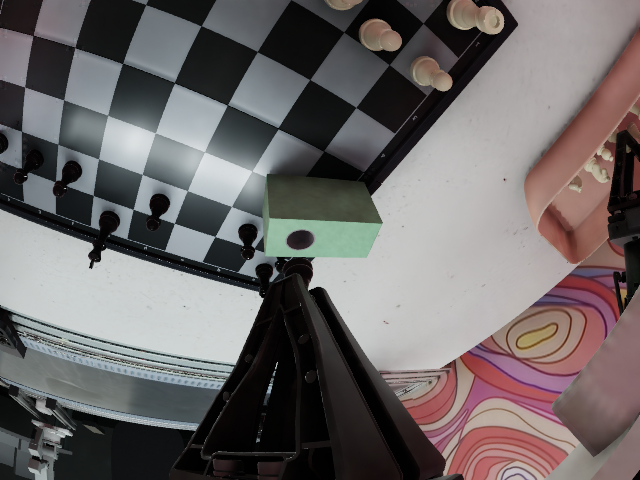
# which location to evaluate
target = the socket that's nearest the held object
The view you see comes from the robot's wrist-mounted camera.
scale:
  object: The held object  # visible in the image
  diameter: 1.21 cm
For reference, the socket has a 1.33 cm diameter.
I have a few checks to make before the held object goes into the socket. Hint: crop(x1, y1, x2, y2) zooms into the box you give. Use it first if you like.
crop(220, 190, 340, 310)
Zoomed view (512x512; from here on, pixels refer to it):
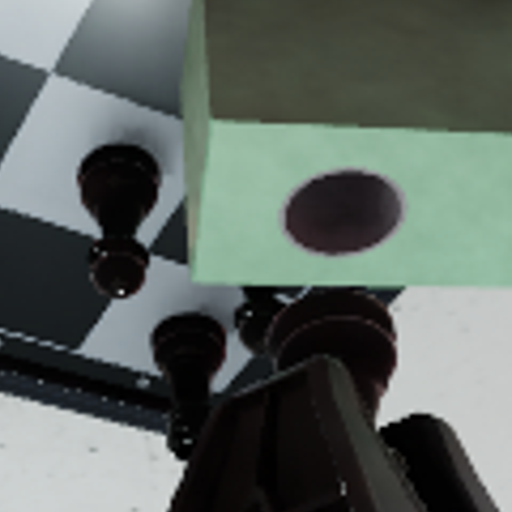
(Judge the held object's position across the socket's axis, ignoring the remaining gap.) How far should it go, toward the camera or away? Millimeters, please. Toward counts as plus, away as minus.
-9.6 mm
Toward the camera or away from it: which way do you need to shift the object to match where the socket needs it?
Away
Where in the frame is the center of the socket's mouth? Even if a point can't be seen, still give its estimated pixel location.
[343, 214]
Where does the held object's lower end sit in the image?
[330, 330]
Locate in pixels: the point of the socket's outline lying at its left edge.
[284, 223]
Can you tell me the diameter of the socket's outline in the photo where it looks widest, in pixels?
118 px
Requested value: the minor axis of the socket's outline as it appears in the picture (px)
81 px
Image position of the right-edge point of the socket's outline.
[401, 205]
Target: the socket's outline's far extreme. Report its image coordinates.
[348, 253]
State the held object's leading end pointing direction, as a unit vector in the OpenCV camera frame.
[-0.19, -0.69, 0.70]
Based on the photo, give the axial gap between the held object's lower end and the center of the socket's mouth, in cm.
2.40 cm
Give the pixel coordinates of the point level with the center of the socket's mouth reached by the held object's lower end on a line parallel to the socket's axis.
[304, 157]
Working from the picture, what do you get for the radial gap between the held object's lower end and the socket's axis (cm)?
1.01 cm
